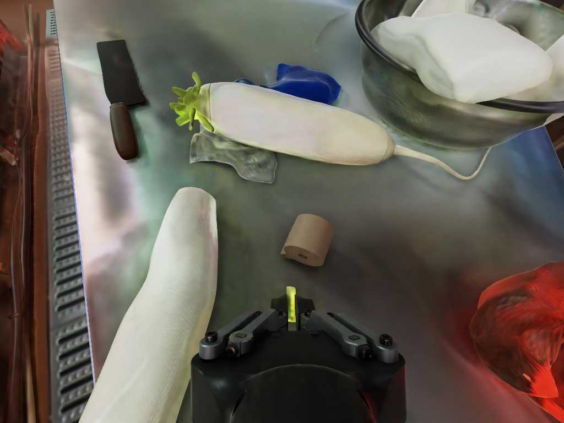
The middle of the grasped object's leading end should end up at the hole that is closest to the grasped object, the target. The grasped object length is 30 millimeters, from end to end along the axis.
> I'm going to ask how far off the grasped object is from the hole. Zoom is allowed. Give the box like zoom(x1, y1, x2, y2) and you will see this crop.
zoom(220, 220, 330, 330)
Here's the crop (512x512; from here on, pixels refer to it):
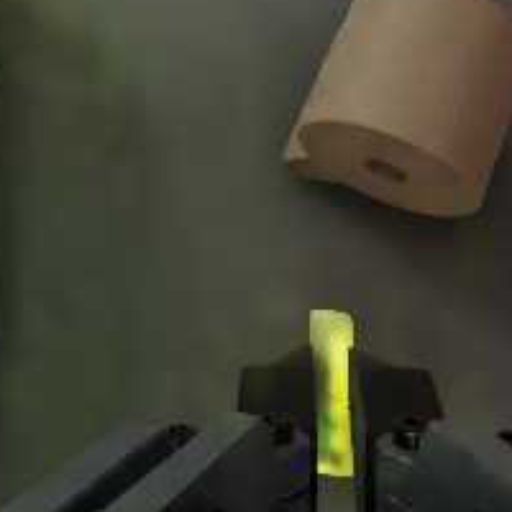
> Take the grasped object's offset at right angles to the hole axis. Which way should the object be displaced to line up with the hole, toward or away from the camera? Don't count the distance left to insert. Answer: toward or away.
away
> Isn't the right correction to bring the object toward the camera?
No
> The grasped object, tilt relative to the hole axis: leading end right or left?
Left
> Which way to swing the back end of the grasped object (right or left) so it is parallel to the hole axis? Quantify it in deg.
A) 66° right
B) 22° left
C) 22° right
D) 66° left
B
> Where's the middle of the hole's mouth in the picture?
[386, 170]
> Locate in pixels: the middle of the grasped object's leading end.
[329, 309]
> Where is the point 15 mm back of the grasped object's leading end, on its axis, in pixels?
[330, 390]
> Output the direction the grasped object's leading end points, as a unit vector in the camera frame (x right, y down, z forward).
[0.01, -0.87, 0.49]
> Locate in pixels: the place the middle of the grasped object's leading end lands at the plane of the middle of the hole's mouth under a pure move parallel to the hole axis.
[386, 165]
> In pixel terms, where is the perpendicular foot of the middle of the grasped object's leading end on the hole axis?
[330, 313]
